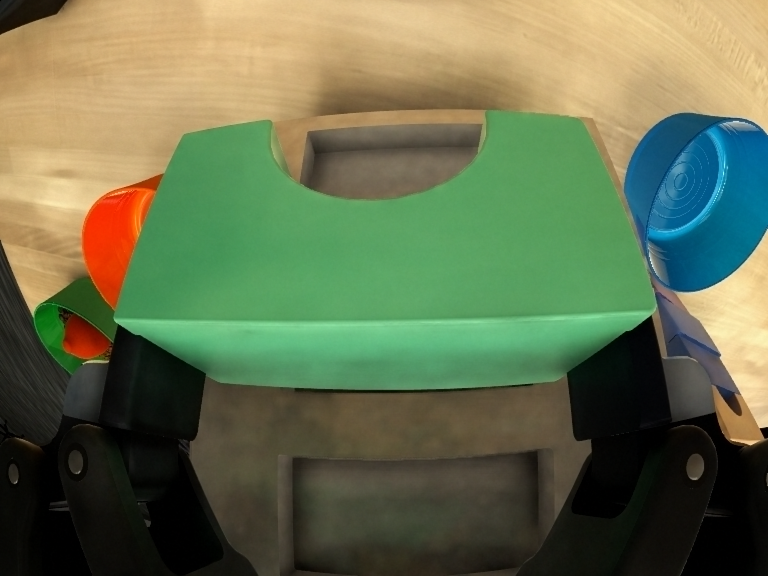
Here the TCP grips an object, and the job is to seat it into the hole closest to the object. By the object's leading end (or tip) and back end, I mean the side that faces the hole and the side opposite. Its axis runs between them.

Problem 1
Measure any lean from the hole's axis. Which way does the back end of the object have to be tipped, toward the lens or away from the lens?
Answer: Toward the lens
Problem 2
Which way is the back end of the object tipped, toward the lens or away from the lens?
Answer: Away from the lens
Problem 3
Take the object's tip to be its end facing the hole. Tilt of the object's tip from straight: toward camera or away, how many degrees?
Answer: Toward, 5°
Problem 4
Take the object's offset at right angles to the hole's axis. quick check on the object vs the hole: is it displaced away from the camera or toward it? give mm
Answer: toward the camera, 2.7 mm
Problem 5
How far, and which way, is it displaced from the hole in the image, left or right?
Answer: 6.4 mm left
